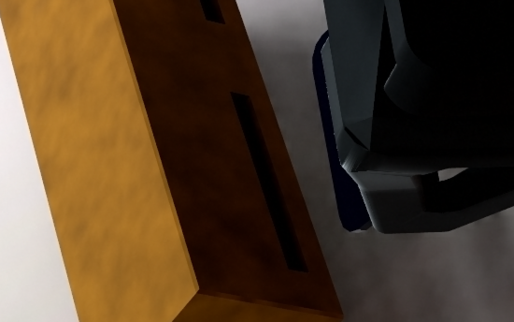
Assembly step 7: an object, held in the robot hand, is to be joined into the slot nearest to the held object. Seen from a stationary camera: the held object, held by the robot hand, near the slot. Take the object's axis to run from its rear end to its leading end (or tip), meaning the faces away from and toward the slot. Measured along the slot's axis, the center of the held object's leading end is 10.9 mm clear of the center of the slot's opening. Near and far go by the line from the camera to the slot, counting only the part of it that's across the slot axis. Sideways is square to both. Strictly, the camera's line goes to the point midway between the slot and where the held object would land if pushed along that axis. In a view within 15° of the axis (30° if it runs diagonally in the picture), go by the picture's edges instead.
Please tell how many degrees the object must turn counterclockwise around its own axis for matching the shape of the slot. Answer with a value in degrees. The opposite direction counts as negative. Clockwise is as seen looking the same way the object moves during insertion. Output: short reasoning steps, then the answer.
Across its leading end, its midline runs from (313, 56) to (346, 233)
Matched to the slot, that would run from (315, 56) to (344, 233)
So it's rolled about 1° counterclockwise
So: -1
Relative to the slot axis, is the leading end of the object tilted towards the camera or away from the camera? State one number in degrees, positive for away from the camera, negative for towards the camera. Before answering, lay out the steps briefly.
If it were straight, the object would be seen about 57° from end-on
It's seen about 43° from end-on
Its rear end leans 57 - 43 = 14° towards the camera, so its leading end points away from the camera
So: 14
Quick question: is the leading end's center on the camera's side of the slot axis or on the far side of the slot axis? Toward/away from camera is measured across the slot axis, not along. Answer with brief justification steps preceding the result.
Leading end at (329, 143), slot at (268, 179)
Gap along the axis ≈ 10.9 mm
Pushed straight in, it lands at (298, 179)
Its miss has a component of 19.5 px away from the camera
Scale that way ≈ 3.01 px/mm
Offset = 19.5 / 3.01 = 6.5 mm
So: far side
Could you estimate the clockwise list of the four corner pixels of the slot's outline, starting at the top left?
(230, 91), (249, 96), (309, 272), (288, 269)
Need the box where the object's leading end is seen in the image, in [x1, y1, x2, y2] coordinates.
[309, 55, 350, 233]
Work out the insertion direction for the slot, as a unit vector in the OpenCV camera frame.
[-0.48, 0.62, 0.61]
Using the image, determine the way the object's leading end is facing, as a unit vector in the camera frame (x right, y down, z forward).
[-0.44, 0.44, 0.78]
